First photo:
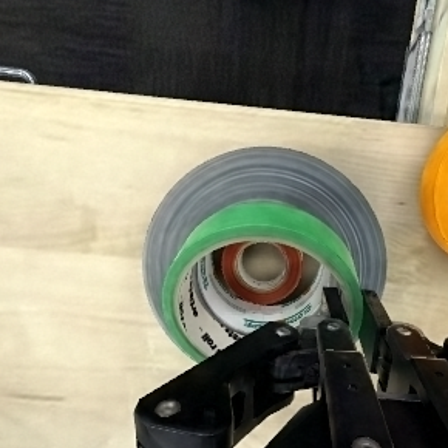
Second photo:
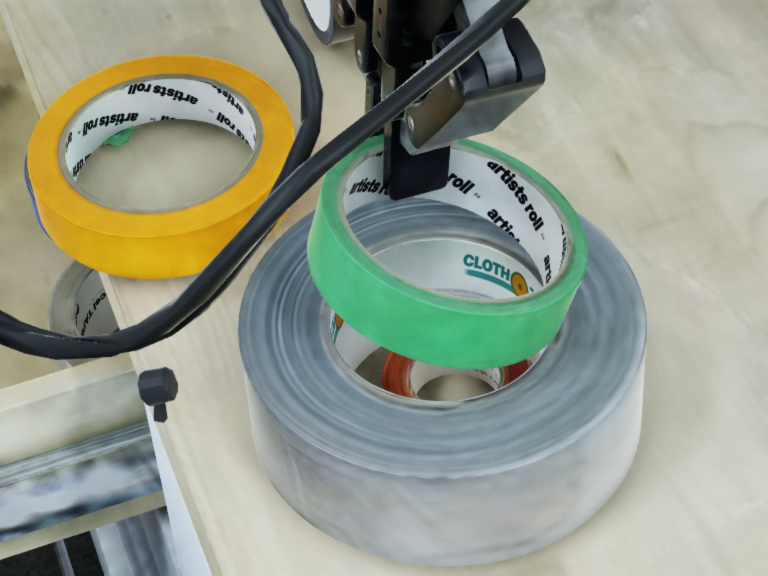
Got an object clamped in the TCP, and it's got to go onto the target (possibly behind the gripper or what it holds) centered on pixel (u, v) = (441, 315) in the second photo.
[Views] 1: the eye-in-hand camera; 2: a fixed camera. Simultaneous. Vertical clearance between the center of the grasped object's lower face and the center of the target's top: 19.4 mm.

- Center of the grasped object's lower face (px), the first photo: (266, 284)
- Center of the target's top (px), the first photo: (264, 274)
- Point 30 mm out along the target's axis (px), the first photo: (260, 291)
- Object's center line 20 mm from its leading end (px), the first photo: (262, 308)
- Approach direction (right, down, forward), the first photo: [0.01, -0.23, 0.97]
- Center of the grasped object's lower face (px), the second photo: (436, 273)
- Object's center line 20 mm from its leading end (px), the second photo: (452, 229)
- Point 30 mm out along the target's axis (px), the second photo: (439, 254)
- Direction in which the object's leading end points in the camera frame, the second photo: [-0.24, 0.72, 0.65]
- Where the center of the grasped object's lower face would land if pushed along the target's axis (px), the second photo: (437, 311)
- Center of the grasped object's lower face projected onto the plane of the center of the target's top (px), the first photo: (268, 274)
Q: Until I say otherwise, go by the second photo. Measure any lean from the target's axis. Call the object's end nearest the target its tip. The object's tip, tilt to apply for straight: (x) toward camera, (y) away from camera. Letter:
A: y
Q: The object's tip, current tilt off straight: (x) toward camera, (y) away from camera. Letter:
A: x
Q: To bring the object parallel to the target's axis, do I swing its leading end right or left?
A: Right
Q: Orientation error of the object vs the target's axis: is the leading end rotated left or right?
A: Left
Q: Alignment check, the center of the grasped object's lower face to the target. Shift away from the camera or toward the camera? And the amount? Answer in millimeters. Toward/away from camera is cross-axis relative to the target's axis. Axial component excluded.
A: Toward, 1.7 mm
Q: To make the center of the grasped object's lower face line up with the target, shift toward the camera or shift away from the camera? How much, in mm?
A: Toward, 1.7 mm
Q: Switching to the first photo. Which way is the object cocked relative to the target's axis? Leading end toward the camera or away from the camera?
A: Toward
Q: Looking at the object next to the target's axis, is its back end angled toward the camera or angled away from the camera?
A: Away
